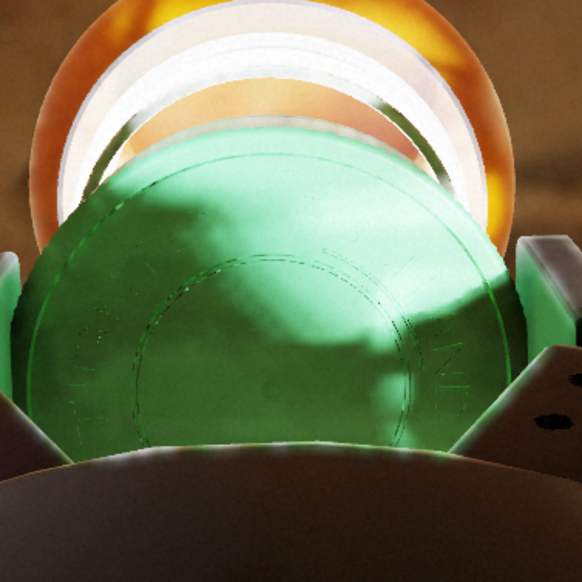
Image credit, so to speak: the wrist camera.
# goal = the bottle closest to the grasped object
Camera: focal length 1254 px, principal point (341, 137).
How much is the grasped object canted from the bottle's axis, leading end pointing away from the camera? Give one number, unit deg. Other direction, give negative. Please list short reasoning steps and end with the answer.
Leading end at (270, 347)
10 mm back along its center line: (271, 369)
If it were straight, that would be at (269, 372)
The difference has a component of 3.3 px closer to the camera
At about 6.85 px/mm, that's 3.3 / 6.85 = 0.5 mm
Its tail end leans asin(0.5 / 10) = 3° that way, so its leading end points farther from the camera
So: 3
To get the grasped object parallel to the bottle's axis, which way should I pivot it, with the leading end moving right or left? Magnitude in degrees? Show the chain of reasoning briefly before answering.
Leading end at (270, 347)
10 mm back along its center line: (271, 369)
If it were straight, that would be at (269, 372)
The difference has a component of 1.2 px right
At about 7.23 px/mm, that's 1.2 / 7.23 = 0.2 mm
Its tail end leans asin(0.2 / 10) = 1° that way, so its leading end points left
So: 1° right
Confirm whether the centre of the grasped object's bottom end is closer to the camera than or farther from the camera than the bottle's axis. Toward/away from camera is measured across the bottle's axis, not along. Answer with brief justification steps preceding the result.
Leading end at (270, 347), bottle at (271, 261)
Gap along the axis ≈ 10.8 mm
Pushed straight on, it lands at (271, 323)
Its miss has a component of 61.3 px farther from the camera
Scale that way ≈ 6.23 px/mm
Offset = 61.3 / 6.23 = 9.8 mm
So: Farther
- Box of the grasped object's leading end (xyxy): [34, 115, 502, 567]
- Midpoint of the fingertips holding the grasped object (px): (270, 300)
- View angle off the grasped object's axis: 17°
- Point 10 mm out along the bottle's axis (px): (270, 281)
